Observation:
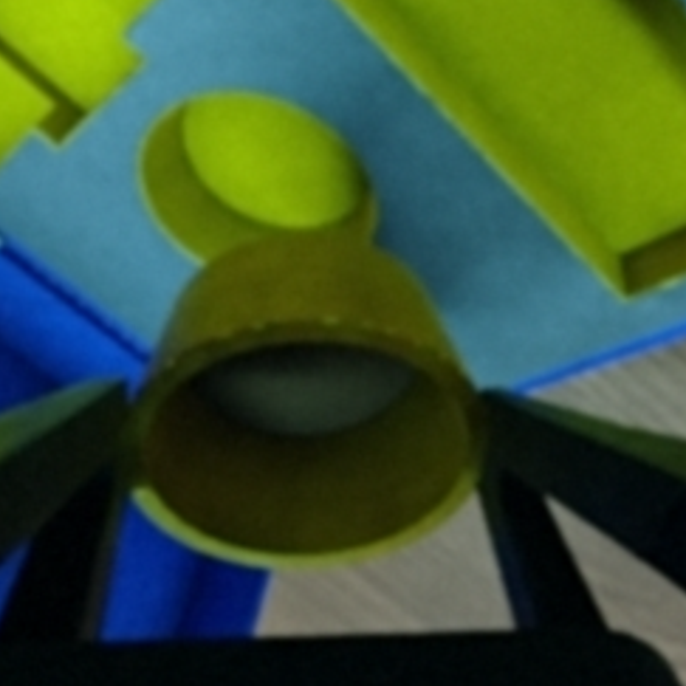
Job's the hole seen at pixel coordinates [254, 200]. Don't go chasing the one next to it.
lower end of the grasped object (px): (302, 339)
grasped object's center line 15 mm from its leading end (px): (304, 403)
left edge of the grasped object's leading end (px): (169, 309)
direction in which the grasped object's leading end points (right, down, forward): [-0.04, -0.50, 0.86]
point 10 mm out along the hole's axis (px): (241, 228)
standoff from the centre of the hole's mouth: 40 mm
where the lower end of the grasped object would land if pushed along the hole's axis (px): (345, 205)
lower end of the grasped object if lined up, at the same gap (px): (193, 327)
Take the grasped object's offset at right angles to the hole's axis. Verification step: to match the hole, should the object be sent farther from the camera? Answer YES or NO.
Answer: YES
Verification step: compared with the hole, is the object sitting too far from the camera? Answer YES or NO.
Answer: NO
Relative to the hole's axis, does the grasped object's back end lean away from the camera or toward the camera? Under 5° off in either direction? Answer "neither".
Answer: toward
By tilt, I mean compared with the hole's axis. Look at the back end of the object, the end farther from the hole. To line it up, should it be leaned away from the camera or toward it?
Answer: Away
